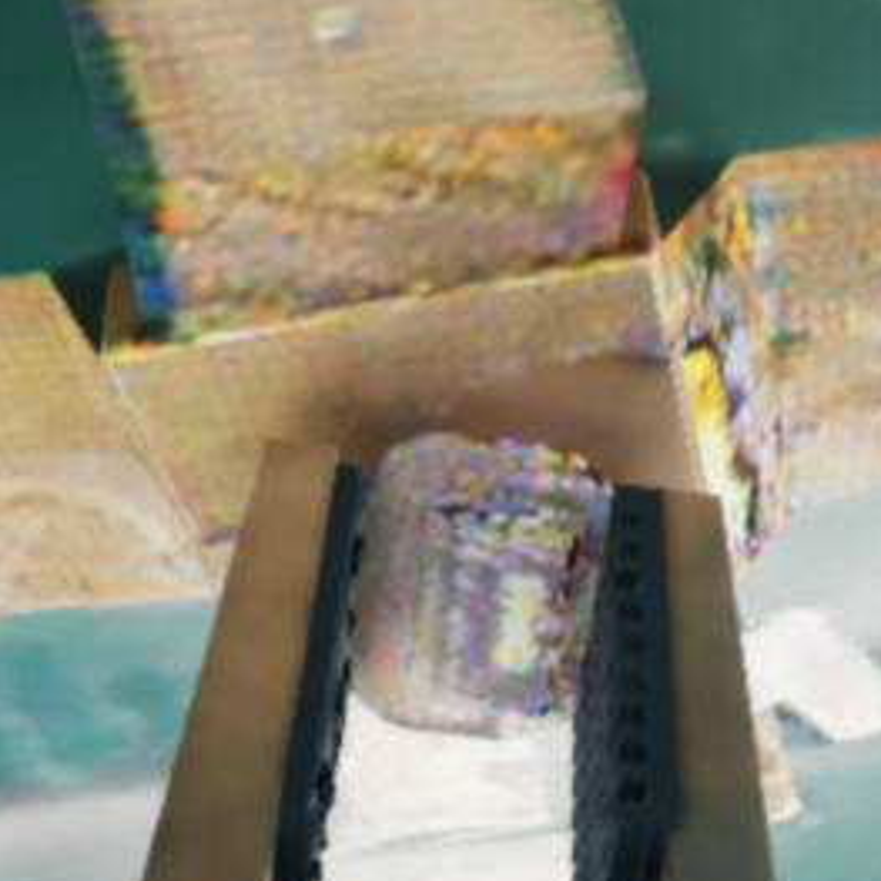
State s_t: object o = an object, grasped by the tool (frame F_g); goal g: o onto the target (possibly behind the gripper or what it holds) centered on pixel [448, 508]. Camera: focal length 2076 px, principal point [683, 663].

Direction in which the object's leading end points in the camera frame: [-0.06, -0.53, 0.84]
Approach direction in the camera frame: [-0.10, -0.77, 0.63]
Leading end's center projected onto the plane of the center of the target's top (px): [475, 504]
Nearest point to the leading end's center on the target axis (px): [451, 595]

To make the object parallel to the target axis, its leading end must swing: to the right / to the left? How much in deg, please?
Left, 3°

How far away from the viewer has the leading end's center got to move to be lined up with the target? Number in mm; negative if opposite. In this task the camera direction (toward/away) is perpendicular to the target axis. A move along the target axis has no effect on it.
0.4
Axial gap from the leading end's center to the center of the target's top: 10.0 mm

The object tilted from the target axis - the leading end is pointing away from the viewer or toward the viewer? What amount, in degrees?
Away, 19°

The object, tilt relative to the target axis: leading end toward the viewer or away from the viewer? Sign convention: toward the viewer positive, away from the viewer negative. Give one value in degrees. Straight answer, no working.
-19
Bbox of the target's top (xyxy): [88, 246, 744, 717]
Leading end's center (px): [479, 590]
